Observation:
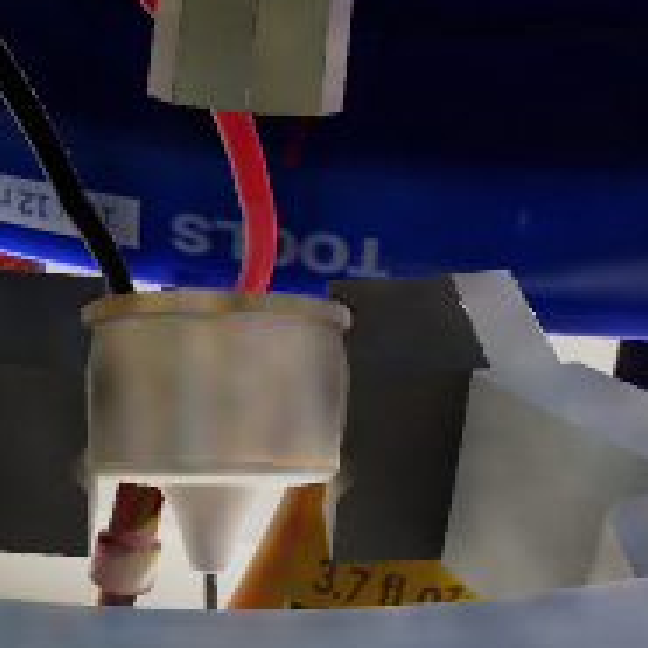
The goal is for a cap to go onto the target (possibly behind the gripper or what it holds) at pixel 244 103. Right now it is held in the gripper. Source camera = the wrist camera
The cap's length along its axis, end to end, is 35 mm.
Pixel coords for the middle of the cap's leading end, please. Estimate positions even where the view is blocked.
(216, 317)
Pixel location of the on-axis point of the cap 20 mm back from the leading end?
(209, 581)
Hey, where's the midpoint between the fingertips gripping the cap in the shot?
(214, 341)
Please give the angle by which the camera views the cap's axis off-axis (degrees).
78.7 degrees
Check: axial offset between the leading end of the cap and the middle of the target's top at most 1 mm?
no
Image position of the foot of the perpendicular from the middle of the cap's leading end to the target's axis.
(220, 324)
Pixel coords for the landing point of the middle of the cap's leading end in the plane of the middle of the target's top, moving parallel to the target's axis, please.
(239, 100)
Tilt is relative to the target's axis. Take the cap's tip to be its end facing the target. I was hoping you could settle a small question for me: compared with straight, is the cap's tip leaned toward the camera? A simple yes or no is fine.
No
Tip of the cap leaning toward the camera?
No
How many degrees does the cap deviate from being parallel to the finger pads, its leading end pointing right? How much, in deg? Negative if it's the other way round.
-0.1
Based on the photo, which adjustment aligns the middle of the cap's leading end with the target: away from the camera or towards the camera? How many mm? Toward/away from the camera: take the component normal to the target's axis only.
Hard to tell from this view: somewhere between 11.0 mm towards and 1.0 mm away. A closer look or another angle would help.
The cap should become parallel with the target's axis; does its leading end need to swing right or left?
right
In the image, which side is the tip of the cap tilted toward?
Left
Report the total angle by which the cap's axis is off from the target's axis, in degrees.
28.1 degrees
